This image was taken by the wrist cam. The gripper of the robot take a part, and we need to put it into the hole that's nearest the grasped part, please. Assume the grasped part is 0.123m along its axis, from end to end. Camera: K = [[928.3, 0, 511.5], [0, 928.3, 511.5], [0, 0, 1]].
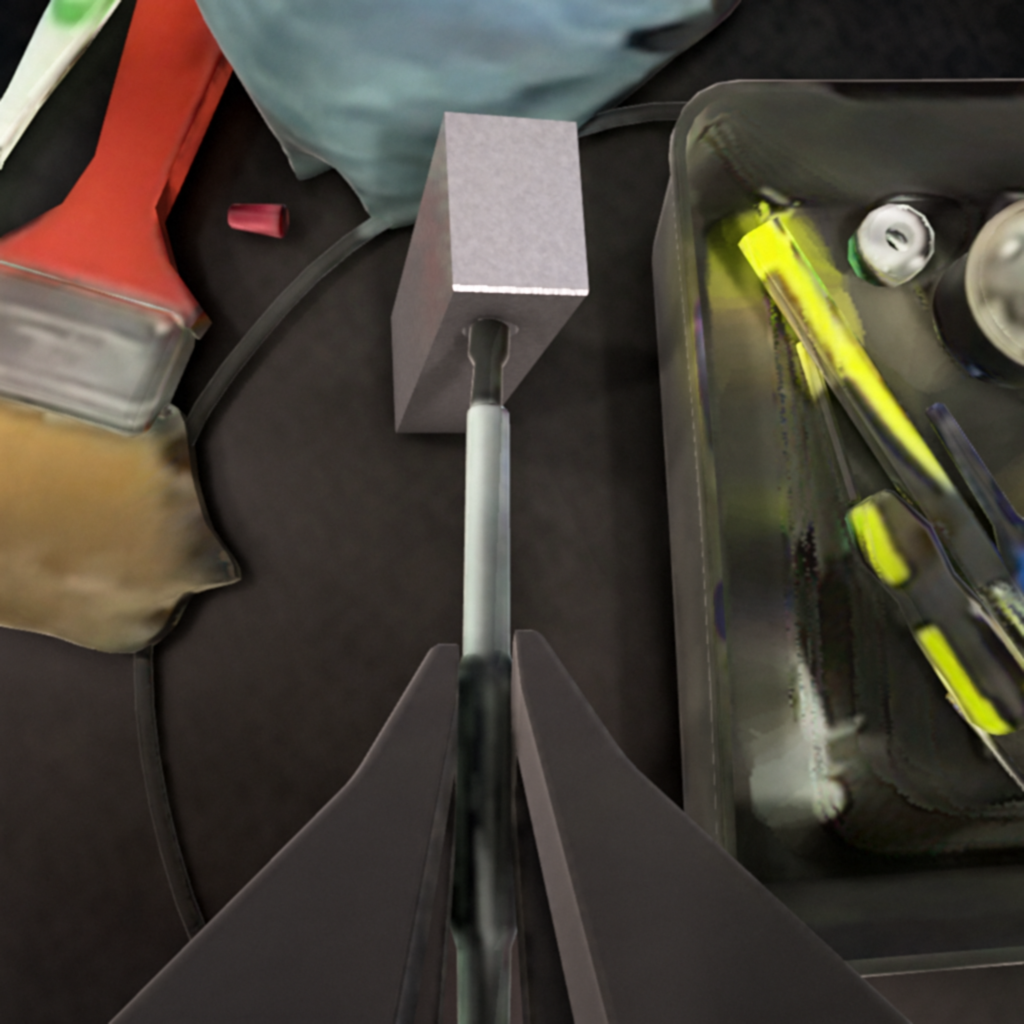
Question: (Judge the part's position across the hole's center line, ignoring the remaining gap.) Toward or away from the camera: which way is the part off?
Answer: Toward the camera
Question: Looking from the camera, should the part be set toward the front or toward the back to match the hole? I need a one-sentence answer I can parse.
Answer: It should be set toward the back.
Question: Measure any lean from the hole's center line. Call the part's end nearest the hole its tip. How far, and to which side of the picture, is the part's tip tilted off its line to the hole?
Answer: 3.2° to the right
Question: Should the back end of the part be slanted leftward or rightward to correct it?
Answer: It should be slanted rightward.
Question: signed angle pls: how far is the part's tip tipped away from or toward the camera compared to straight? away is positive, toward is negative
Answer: +11.8°
